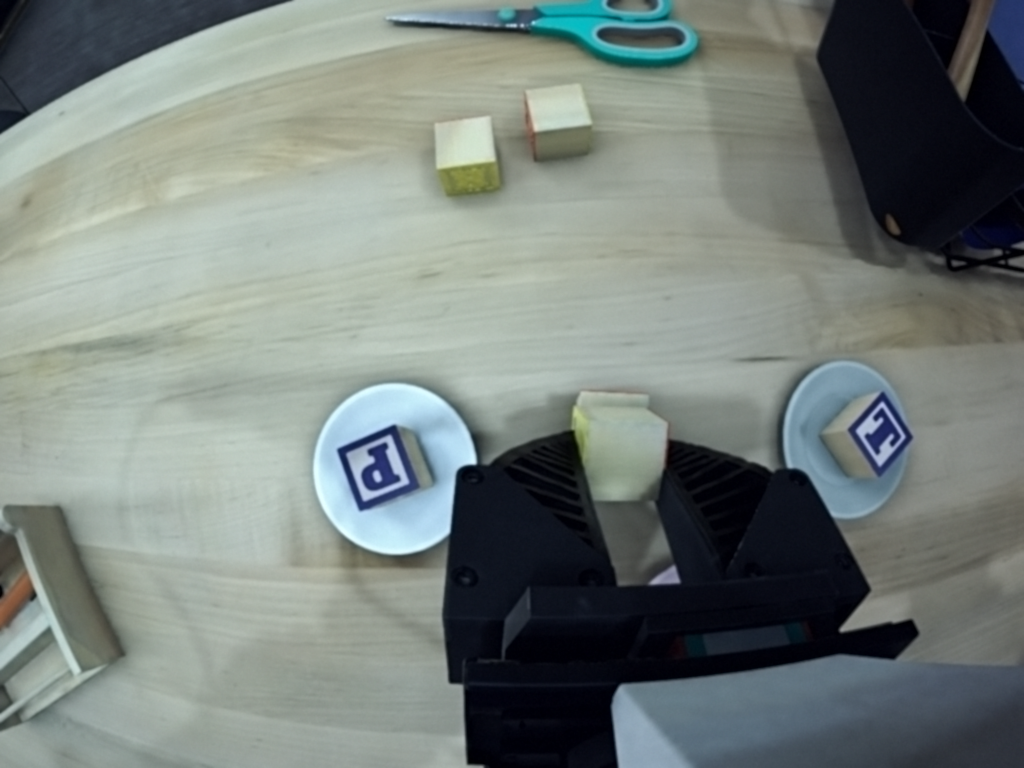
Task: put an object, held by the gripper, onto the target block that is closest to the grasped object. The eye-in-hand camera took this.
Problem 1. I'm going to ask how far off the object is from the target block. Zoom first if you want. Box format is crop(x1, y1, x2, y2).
crop(520, 360, 730, 570)
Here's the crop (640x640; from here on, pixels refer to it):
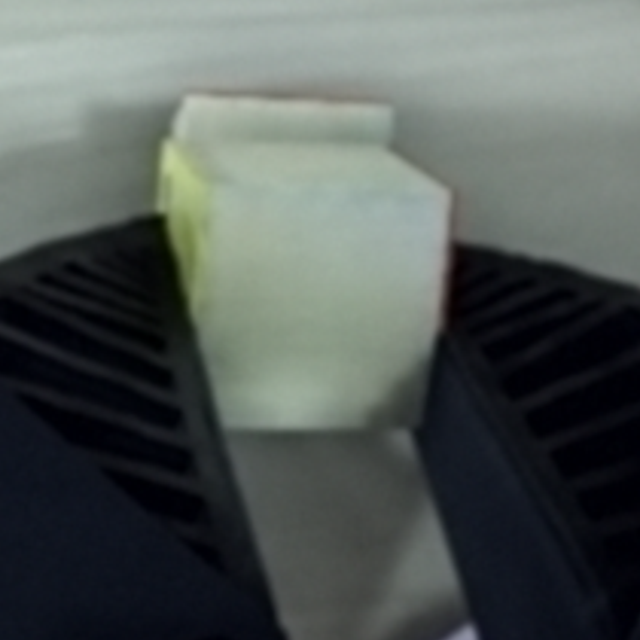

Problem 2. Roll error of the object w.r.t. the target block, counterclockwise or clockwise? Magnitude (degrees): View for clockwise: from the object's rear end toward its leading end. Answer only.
Counterclockwise, 1°

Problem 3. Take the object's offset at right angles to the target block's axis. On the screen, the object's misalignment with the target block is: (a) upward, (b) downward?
(b) downward

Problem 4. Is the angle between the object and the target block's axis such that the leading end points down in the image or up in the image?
Up

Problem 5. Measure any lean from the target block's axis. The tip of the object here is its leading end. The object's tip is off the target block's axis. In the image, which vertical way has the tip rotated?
Up

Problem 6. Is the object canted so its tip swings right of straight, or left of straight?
Left

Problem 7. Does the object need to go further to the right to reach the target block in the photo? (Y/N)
Y

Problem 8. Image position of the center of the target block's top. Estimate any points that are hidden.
[286, 203]

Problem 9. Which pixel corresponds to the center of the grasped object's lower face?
[269, 250]

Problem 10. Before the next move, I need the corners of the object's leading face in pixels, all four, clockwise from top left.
[163, 138], [387, 145], [367, 355], [149, 353]

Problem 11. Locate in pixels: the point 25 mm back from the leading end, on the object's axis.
[314, 302]

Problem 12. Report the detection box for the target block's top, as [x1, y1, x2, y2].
[173, 87, 394, 319]

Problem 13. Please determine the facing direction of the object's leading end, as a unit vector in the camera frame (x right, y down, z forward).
[-0.03, -0.14, 0.99]

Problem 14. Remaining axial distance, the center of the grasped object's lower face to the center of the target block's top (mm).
Unclear when looking along the axis: probably 0 to 19 mm. A look from the side would settle it.

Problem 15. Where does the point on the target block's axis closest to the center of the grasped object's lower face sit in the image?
[292, 199]

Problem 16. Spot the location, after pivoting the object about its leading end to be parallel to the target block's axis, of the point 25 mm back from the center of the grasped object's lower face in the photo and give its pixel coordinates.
[294, 238]

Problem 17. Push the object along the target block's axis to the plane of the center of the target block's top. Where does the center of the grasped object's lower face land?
[263, 252]
